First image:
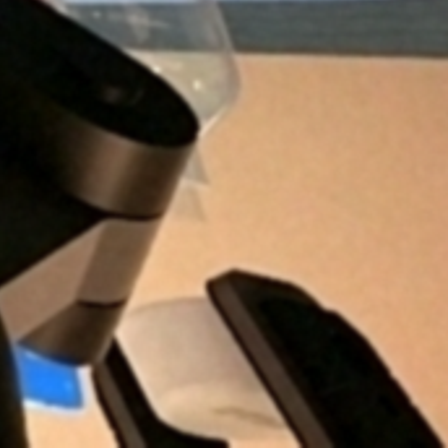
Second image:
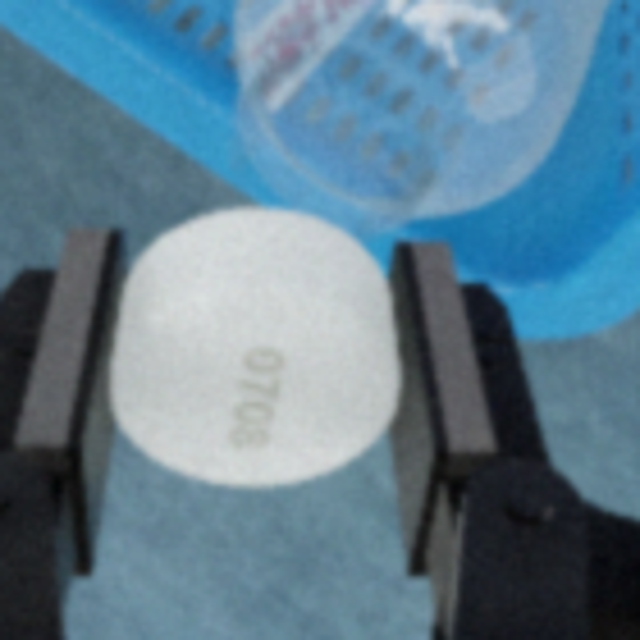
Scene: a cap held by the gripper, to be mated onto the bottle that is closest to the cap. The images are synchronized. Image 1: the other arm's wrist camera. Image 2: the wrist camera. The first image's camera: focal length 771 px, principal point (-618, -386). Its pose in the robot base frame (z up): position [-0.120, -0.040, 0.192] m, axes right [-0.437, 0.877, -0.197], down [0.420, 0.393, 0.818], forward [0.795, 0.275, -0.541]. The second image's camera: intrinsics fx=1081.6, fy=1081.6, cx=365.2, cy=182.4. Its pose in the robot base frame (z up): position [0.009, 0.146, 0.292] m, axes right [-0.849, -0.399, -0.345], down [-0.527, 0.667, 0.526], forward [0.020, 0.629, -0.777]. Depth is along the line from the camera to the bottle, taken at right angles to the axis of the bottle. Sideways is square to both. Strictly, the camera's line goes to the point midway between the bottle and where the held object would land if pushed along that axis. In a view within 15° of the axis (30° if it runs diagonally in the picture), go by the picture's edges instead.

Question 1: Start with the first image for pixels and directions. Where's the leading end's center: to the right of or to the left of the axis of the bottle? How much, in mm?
right, 7.5 mm
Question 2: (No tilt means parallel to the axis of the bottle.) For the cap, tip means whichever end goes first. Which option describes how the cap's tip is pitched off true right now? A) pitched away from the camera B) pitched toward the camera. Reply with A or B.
A
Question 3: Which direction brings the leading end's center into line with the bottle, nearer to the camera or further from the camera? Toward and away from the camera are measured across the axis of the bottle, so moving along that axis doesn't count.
nearer
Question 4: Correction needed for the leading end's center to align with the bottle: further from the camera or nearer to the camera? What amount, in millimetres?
nearer, 7.5 mm
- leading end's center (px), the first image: (199, 323)
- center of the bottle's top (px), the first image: (128, 209)
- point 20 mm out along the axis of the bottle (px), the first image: (155, 310)
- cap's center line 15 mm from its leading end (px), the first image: (249, 409)
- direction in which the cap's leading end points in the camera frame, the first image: [0.12, -0.53, 0.84]
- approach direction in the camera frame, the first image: [0.20, -0.82, 0.54]
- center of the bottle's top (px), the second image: (319, 165)
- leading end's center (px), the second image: (257, 307)
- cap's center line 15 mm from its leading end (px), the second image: (256, 391)
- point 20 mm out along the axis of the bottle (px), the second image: (261, 244)
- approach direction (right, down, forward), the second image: [0.35, -0.53, 0.78]
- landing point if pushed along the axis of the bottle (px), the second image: (315, 223)
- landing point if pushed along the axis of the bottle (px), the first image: (169, 219)
